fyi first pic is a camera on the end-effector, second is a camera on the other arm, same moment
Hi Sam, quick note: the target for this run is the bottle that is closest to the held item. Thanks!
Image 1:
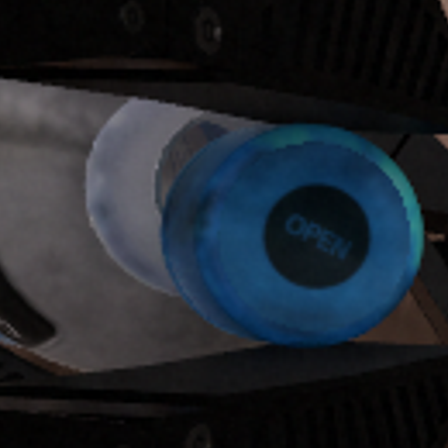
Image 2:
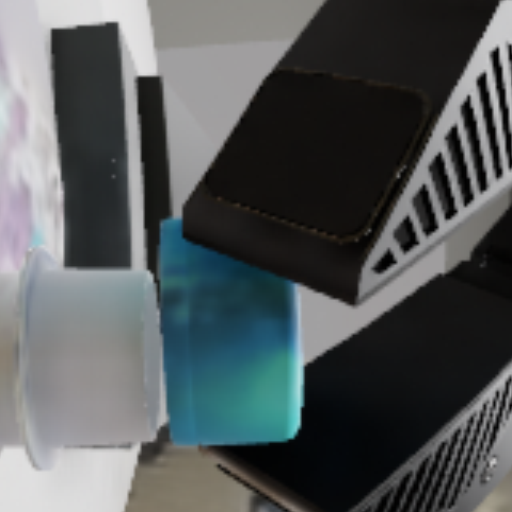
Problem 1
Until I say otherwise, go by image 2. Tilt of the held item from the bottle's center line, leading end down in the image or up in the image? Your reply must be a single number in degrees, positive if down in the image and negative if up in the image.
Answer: 1
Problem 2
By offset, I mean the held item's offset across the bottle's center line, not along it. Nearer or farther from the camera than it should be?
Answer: nearer
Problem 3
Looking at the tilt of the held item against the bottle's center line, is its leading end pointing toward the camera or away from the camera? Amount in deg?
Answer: 0°
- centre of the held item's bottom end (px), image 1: (277, 233)
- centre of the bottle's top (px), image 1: (243, 189)
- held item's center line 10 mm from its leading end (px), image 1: (300, 235)
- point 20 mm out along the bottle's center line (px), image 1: (291, 187)
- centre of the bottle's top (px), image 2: (153, 356)
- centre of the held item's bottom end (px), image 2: (171, 332)
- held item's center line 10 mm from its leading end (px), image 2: (243, 329)
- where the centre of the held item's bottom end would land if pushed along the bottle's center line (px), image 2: (147, 333)
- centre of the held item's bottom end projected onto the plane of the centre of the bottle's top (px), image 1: (269, 232)
